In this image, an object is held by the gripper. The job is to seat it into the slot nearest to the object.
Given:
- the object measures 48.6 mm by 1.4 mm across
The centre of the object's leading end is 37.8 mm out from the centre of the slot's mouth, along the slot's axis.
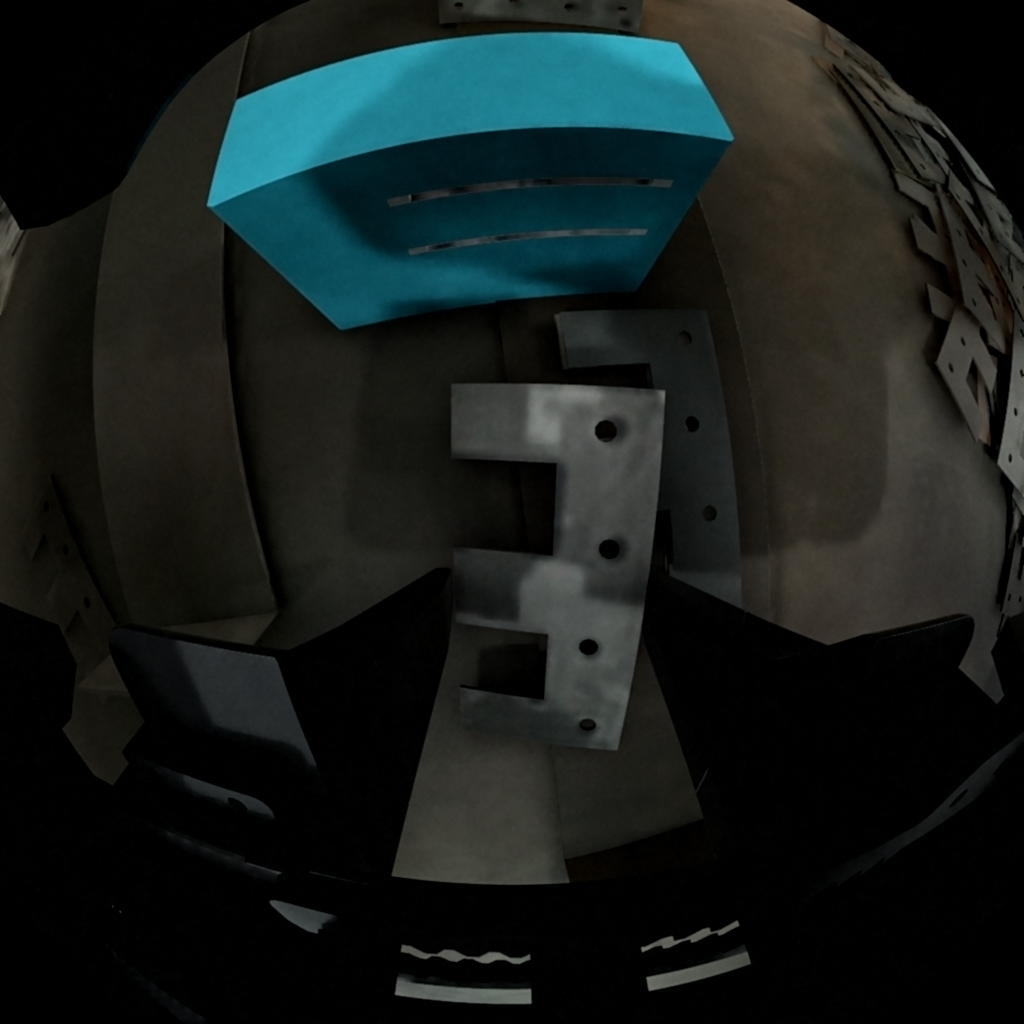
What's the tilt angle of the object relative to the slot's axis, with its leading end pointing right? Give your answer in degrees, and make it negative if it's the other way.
10

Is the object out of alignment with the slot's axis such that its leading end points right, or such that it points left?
right

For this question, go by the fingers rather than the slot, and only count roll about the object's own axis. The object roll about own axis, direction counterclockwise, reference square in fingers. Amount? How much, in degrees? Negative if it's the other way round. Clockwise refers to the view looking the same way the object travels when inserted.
12

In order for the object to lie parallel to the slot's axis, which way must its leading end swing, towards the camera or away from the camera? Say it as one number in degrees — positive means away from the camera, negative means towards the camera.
12

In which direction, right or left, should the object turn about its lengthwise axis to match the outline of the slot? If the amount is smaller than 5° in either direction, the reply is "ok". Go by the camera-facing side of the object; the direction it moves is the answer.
right

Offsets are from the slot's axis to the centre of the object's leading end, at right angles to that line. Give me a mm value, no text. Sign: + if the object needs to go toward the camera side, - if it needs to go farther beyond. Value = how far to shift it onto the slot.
3

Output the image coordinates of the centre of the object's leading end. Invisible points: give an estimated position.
[555, 384]

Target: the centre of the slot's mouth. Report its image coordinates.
[530, 235]

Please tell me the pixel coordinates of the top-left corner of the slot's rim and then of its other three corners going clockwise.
[426, 246], [630, 229], [628, 234], [427, 251]

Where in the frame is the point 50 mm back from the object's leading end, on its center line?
[547, 591]

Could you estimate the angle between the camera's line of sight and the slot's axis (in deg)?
57°

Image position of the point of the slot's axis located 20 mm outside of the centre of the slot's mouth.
[542, 307]

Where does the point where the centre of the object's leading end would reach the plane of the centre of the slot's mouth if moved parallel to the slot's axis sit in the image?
[532, 241]

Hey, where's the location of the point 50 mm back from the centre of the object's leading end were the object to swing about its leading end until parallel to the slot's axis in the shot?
[583, 605]
